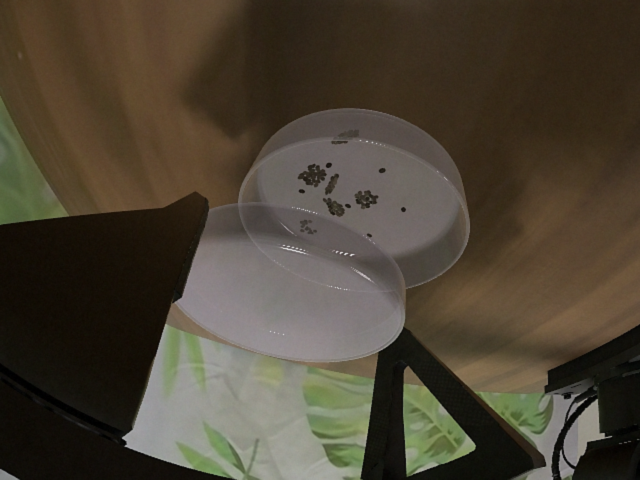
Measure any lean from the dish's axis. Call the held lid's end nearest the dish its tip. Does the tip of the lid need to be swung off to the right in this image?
Yes.
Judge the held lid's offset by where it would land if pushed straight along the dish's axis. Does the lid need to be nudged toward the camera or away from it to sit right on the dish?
Toward it
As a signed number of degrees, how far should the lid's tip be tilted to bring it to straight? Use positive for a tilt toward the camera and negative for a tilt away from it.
+5°
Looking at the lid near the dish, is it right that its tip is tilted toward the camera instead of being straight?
No
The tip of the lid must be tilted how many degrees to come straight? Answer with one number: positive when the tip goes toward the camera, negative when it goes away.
+5°
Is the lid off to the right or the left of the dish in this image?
The left
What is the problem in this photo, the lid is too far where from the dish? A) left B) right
A
